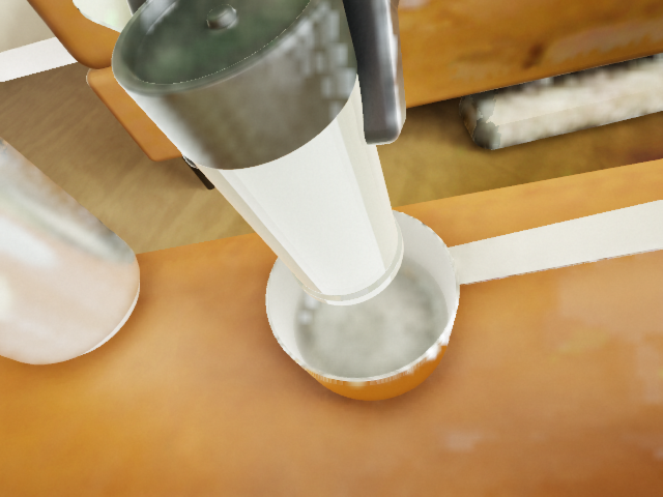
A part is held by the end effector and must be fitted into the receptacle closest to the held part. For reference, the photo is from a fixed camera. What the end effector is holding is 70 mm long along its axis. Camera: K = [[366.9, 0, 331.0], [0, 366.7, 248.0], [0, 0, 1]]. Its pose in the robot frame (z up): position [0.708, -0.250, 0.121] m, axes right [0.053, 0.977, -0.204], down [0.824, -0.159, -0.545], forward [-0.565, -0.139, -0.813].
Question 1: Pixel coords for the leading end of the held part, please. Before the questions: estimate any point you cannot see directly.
[346, 251]

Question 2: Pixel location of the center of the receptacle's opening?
[357, 281]

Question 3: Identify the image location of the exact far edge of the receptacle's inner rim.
[336, 213]

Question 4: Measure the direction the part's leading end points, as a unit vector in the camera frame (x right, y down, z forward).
[0.27, 0.46, 0.84]

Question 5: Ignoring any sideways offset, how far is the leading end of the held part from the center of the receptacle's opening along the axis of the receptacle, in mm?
2.6 mm

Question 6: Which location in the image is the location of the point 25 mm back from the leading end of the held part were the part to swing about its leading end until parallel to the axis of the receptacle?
[327, 194]

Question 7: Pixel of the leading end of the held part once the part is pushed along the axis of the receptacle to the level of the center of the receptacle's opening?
[347, 256]

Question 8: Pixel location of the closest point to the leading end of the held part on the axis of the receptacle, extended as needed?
[356, 277]

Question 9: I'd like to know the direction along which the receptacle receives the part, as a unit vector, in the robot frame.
[0.00, 0.00, -1.00]

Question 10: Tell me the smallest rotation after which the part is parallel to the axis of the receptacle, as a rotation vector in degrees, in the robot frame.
[-4, -5, 0]

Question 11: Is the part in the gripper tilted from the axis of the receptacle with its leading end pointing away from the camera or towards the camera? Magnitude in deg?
4° away

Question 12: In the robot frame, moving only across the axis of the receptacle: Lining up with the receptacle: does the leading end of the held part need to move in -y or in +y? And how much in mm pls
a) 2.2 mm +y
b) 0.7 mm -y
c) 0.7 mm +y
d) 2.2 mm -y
a

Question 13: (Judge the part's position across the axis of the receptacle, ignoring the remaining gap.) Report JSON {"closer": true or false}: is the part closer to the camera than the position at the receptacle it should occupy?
{"closer": false}

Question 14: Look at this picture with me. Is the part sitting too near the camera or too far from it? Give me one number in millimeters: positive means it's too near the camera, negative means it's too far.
-9.3 mm

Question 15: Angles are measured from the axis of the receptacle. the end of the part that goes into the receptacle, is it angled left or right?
right

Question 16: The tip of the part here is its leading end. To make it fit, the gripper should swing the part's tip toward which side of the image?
Left

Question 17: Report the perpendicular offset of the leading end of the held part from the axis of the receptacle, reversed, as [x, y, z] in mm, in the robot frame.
[9.0, 2.2, 0.0]
